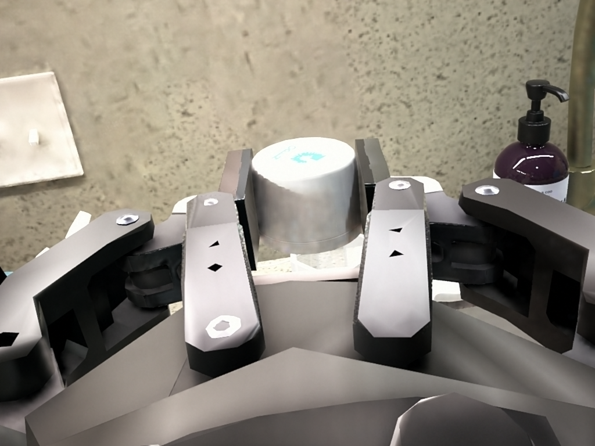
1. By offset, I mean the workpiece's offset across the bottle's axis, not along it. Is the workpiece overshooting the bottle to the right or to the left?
left
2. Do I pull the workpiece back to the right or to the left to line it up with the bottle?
right
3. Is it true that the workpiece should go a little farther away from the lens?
Yes
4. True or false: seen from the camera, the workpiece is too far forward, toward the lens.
True
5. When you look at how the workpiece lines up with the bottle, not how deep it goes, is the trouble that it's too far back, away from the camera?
No
